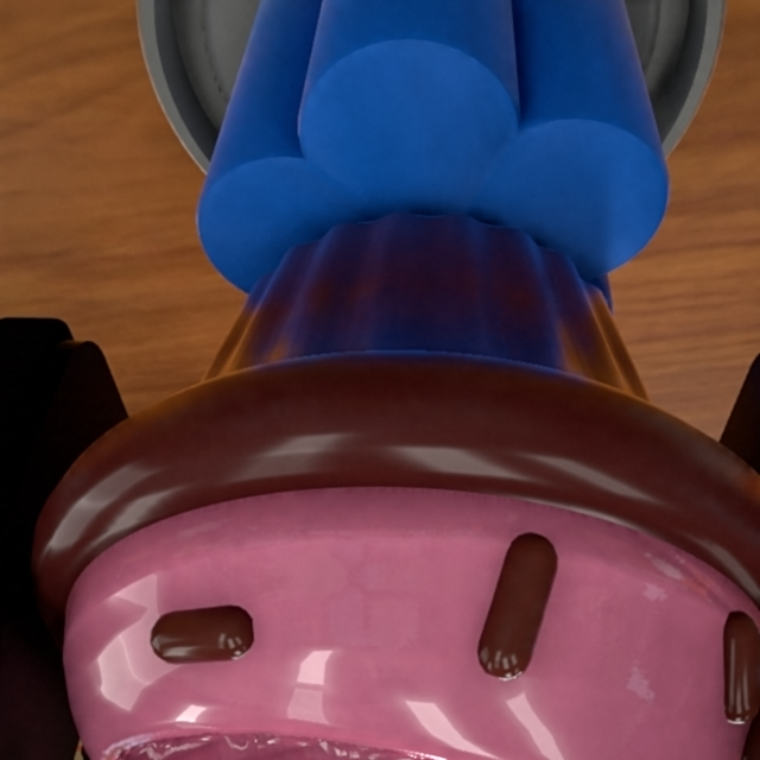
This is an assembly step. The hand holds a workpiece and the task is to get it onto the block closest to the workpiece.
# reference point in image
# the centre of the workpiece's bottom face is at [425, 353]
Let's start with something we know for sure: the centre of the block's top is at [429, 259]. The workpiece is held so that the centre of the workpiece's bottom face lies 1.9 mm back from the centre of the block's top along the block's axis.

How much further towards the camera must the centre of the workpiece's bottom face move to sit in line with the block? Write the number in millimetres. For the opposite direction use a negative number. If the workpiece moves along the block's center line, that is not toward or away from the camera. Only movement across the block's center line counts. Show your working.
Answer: Leading end at [425, 353], block at [429, 259]
Gap along the axis ≈ 1.9 mm
Pushed straight on, it lands at [425, 337]
Its miss has a component of 77.8 px further from the camera
Scale that way ≈ 8.3 px/mm
Offset = 77.8 / 8.3 = 9.4 mm
So: 9.4

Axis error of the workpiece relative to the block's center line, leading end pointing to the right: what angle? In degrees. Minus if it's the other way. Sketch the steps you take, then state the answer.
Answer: Leading end at [425, 353]
30 mm back along its center line: [410, 682]
If it were straight, that would be at [413, 682]
The difference has a component of 3.1 px to the left
At about 14.88 px/mm, that's 3.1 / 14.88 = 0.2 mm
Its tail end leans asin(0.2 / 30) = 0° that way
So: 0

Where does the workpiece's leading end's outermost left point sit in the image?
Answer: [240, 345]

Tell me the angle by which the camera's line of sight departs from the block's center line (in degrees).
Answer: 41

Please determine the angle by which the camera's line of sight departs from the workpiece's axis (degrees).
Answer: 48
